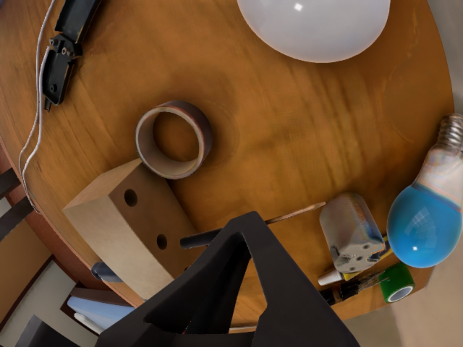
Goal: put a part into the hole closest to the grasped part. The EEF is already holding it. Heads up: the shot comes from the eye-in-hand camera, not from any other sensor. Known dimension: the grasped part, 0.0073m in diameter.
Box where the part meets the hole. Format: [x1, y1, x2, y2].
[140, 180, 240, 280]
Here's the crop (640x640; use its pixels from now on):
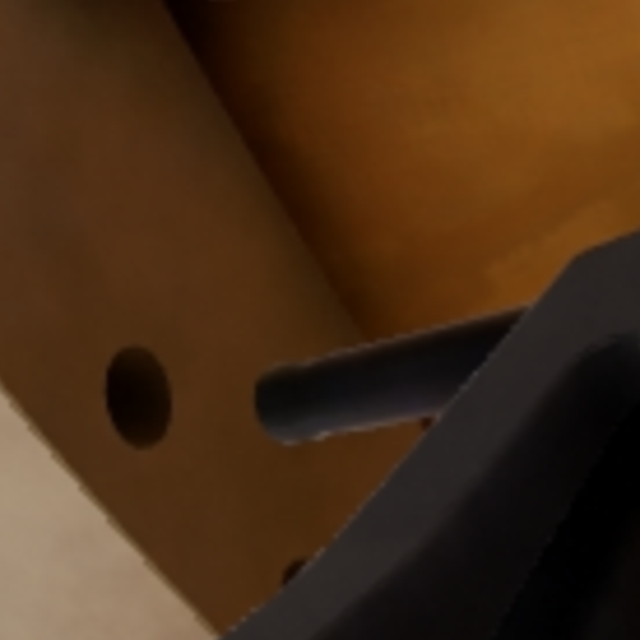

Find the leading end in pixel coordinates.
(278, 405)

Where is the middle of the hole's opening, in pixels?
(139, 396)

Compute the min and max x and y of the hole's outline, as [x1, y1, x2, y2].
[105, 345, 171, 448]

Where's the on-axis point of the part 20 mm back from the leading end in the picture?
(449, 367)

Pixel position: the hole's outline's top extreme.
(132, 344)

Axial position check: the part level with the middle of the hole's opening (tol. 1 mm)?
no

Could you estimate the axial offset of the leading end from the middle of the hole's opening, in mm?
14.1 mm

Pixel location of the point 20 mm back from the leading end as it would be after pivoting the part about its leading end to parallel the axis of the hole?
(477, 381)

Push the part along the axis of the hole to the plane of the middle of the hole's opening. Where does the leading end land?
(157, 417)

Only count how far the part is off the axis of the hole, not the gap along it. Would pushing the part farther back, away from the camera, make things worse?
Yes

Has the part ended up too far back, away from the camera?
Yes

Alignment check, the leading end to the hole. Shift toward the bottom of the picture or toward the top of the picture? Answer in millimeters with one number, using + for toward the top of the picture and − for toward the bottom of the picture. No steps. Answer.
2.1

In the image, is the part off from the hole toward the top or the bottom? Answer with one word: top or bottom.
bottom

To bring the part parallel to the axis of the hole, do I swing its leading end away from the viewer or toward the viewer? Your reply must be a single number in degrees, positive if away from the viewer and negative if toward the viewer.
-12

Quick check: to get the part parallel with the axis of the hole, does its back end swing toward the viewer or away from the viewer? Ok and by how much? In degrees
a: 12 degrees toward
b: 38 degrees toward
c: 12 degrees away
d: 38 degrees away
c
